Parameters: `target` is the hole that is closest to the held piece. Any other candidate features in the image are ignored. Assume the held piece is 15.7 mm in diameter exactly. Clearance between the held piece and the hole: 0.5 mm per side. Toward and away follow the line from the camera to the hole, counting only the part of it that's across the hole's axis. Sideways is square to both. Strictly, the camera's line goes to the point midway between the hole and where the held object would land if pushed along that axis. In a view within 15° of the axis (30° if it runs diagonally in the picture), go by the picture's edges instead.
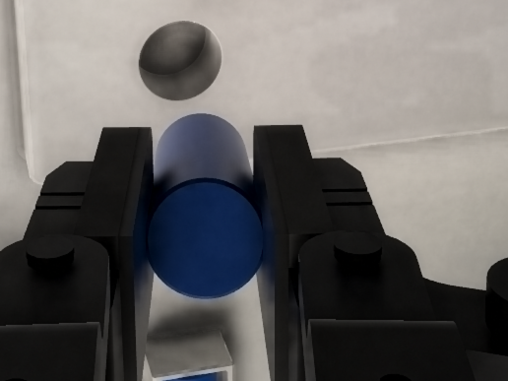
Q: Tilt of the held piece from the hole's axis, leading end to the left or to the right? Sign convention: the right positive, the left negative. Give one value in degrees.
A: 5

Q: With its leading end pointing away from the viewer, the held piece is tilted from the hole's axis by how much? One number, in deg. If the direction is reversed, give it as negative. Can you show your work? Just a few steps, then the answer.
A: If it were straight, the held piece would be seen about 30° from end-on
It's seen about 12° from end-on
Its tail end leans 30 - 12 = 18° toward the viewer, so its leading end points away from the viewer
=> 18

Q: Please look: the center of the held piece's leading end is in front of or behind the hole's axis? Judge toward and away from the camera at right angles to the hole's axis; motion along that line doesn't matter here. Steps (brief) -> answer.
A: Leading end at (201, 158), hole at (180, 61)
Gap along the axis ≈ 33.7 mm
Pushed straight in, it lands at (161, 83)
Its miss has a component of 10.1 px away from the viewer
Scale that way ≈ 4.54 px/mm
Offset = 10.1 / 4.54 = 2.2 mm
=> behind
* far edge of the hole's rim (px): (199, 94)
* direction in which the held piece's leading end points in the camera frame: [0.00, -0.04, 1.00]
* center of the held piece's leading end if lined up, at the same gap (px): (223, 132)
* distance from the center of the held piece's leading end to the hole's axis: 5.9 mm
